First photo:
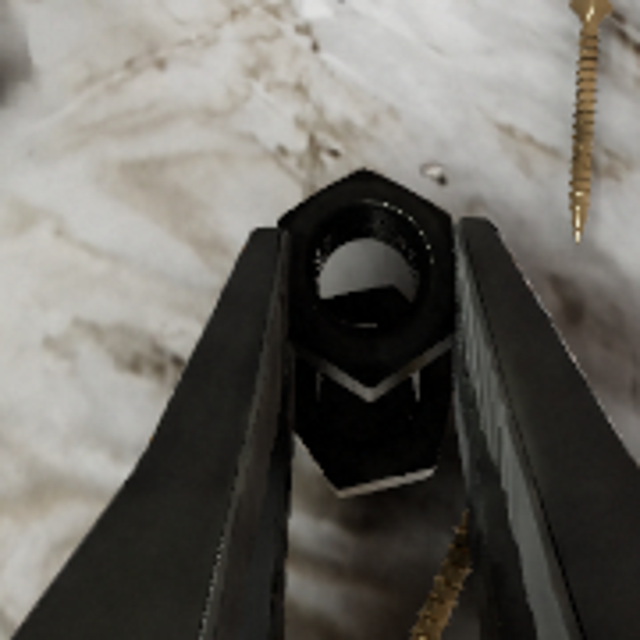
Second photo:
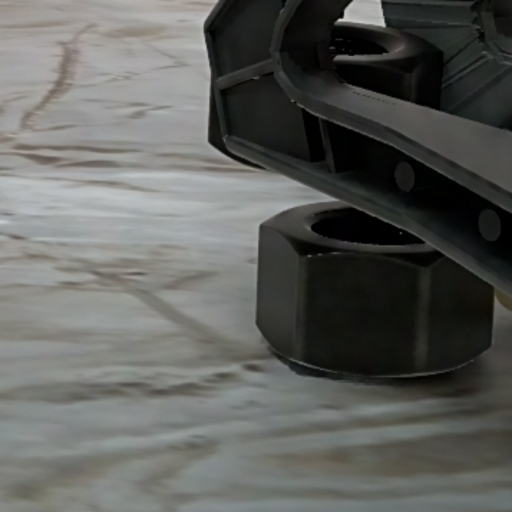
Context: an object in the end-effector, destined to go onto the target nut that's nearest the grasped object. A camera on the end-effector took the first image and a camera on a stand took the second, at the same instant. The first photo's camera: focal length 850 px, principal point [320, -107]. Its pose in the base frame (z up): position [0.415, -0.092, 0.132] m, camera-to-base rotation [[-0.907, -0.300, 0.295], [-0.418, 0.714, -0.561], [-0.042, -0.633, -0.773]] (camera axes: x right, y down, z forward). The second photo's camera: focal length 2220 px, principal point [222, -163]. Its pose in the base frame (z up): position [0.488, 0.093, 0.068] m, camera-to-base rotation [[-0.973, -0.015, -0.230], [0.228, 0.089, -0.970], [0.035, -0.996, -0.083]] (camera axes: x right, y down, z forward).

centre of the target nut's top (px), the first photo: [366, 380]
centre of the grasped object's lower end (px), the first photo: [366, 292]
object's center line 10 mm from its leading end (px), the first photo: [366, 271]
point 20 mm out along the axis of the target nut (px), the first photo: [367, 344]
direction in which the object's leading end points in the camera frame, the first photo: [0.05, 0.61, 0.79]
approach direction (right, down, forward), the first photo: [0.04, 0.63, 0.77]
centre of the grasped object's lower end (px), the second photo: [323, 154]
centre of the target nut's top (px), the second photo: [377, 225]
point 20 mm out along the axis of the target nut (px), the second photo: [385, 23]
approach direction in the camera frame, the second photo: [-0.03, 1.00, 0.08]
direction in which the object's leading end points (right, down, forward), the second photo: [-0.05, 0.99, 0.11]
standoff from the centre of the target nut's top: 5 mm
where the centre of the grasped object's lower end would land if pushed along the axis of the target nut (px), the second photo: [321, 205]
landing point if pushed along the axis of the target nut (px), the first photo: [366, 302]

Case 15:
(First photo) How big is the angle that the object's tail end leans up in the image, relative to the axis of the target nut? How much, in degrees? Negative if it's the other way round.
-2

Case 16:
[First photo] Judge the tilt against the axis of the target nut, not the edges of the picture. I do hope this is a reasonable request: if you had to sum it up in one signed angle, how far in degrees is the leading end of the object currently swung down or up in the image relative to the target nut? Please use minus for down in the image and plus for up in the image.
+2°

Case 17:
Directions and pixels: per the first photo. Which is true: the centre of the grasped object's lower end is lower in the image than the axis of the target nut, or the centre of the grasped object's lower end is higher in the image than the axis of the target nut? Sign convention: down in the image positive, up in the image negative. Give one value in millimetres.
-9

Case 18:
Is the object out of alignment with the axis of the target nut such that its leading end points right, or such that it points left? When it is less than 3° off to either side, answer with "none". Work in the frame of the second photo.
none
